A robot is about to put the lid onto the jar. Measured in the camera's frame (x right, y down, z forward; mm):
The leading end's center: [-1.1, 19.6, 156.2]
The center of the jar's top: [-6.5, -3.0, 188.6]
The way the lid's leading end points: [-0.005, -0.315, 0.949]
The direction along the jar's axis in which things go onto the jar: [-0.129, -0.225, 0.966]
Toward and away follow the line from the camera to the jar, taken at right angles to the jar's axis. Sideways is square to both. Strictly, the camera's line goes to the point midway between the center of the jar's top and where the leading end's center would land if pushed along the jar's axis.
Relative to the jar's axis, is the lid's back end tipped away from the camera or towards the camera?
away

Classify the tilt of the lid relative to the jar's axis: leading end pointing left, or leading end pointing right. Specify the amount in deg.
right, 8 degrees

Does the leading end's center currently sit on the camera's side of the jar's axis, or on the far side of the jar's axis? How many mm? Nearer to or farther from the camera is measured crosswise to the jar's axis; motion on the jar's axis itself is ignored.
far side, 13.9 mm
